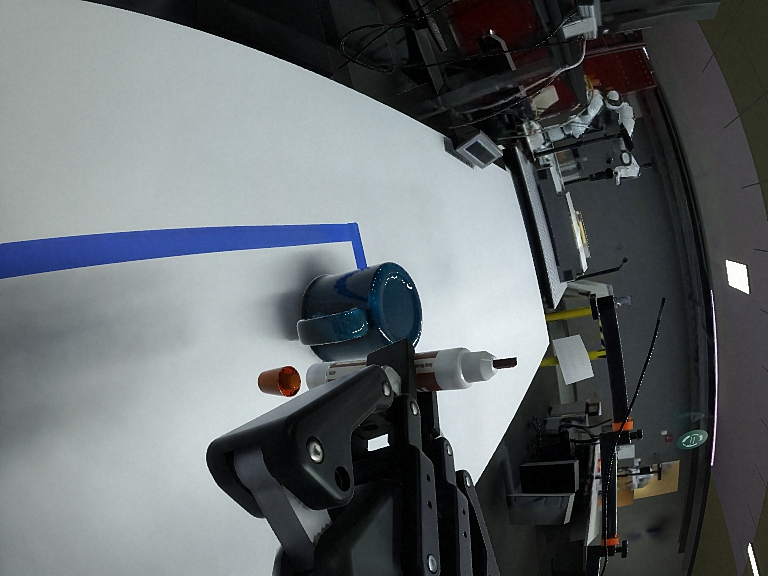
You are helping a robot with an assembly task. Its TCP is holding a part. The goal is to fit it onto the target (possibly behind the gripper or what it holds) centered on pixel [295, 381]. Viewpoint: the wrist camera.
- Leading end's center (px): (317, 379)
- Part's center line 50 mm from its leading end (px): (388, 374)
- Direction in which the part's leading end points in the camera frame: [-0.77, 0.20, 0.61]
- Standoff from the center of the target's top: 18.7 mm
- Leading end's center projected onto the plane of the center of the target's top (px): (295, 380)
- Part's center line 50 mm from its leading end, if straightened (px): (393, 373)
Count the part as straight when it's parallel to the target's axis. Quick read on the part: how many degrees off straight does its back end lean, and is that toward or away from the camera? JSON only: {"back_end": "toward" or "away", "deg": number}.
{"back_end": "toward", "deg": 5}
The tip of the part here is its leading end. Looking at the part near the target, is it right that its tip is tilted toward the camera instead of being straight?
No
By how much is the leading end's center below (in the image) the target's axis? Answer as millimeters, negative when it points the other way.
-0.7
